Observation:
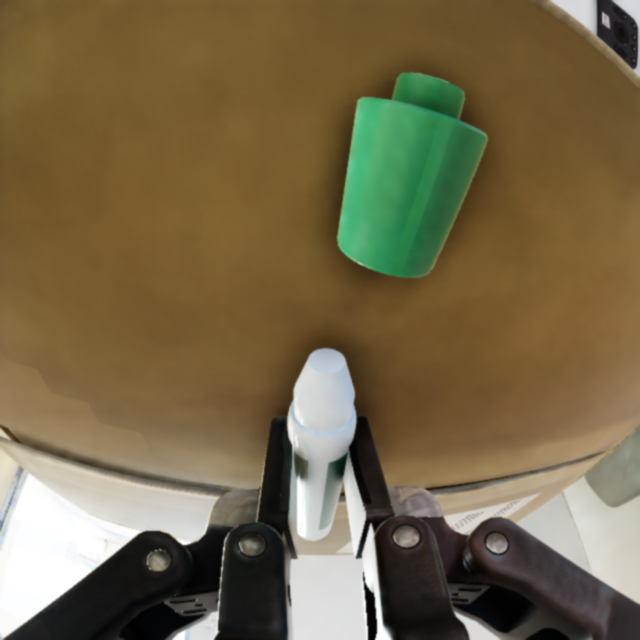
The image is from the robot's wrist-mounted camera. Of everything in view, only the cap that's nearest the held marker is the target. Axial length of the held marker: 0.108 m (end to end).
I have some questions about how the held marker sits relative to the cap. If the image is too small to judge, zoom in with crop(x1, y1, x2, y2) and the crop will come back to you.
crop(250, 140, 600, 490)
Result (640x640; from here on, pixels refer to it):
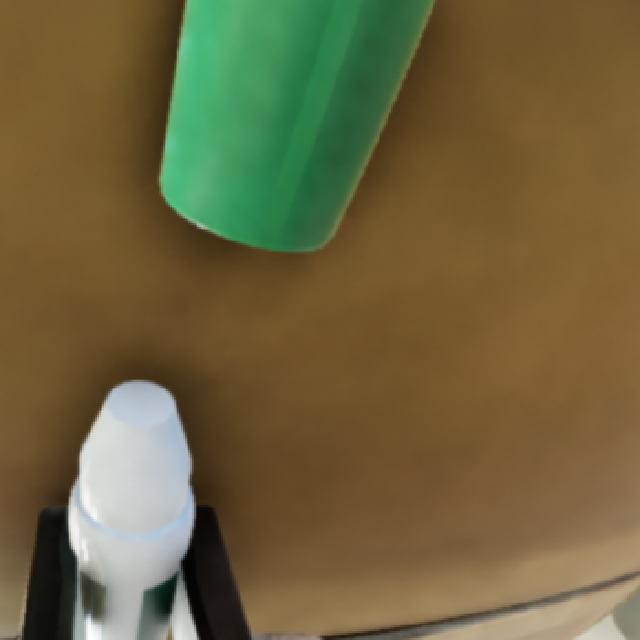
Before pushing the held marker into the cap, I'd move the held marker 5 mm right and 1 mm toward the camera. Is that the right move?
No. Tilt the held marker's back end 8° left, pivoting on its leading end. Then make that move, and slide it straight in.
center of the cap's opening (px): [246, 206]
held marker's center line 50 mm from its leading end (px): [123, 606]
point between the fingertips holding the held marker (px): [125, 546]
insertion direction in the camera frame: [0.18, -0.79, -0.59]
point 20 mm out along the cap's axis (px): [192, 373]
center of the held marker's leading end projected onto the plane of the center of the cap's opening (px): [198, 188]
